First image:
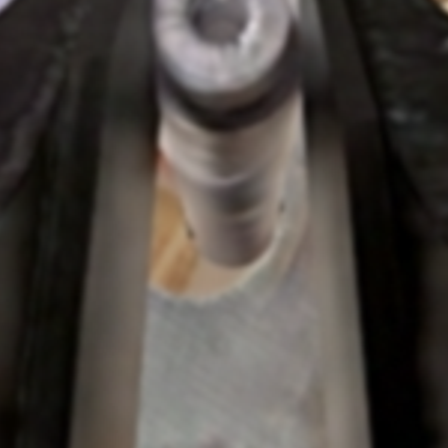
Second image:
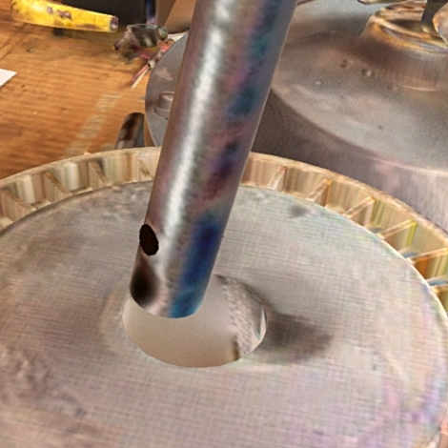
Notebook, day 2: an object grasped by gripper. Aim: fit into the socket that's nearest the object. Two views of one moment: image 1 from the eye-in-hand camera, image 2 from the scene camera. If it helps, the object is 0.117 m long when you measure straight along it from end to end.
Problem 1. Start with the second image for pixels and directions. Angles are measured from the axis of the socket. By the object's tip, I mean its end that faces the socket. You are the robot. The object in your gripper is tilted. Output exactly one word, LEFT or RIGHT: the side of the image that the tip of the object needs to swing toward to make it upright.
RIGHT
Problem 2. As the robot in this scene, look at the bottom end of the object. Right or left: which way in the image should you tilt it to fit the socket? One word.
right
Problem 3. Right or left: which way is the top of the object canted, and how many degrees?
Right, 11 degrees
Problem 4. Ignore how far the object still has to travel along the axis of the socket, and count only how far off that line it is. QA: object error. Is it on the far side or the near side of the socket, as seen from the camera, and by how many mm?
Far side, 1.2 mm
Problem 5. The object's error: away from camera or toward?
Away from the camera.
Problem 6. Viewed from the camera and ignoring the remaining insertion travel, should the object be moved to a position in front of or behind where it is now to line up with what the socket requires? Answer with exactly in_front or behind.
in_front
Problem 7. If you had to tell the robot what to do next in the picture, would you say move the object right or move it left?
I'd say move it right.
